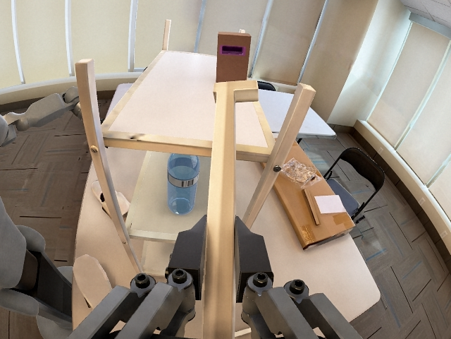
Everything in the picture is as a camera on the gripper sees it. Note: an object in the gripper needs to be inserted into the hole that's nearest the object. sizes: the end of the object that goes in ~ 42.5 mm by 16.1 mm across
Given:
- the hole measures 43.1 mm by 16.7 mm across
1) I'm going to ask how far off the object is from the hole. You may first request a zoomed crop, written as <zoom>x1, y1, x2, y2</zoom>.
<zoom>110, 20, 350, 260</zoom>
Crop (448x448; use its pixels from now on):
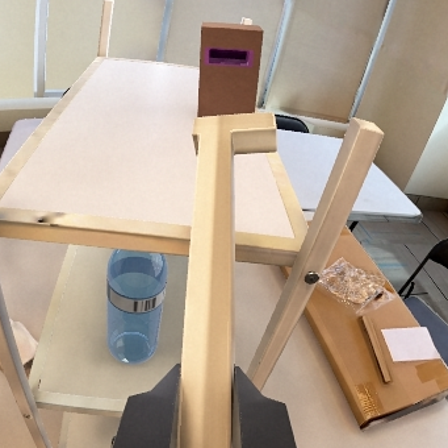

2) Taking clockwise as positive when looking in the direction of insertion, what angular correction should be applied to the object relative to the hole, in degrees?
10°

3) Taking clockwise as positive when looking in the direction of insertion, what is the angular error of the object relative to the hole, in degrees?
-10°

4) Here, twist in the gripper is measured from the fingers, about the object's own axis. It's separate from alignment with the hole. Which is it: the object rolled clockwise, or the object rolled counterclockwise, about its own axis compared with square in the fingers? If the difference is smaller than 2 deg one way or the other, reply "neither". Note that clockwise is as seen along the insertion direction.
Counterclockwise

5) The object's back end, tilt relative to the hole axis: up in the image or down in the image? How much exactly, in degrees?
Down, 13 deg

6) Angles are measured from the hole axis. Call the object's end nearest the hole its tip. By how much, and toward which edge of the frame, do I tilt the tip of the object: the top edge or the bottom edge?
13° toward the bottom edge

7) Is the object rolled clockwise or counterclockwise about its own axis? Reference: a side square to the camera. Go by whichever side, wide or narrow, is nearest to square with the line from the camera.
Counterclockwise

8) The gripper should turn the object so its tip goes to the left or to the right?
So the tip goes to the left.

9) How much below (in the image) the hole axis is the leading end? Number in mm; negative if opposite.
-12

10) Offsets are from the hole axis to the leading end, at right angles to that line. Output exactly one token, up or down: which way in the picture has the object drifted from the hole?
up
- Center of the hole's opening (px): (228, 57)
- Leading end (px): (234, 125)
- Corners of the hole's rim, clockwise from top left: (209, 48), (249, 51), (248, 65), (208, 63)
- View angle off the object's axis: 34 deg
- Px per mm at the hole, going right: 0.9
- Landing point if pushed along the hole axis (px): (224, 46)
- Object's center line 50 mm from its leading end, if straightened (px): (240, 168)
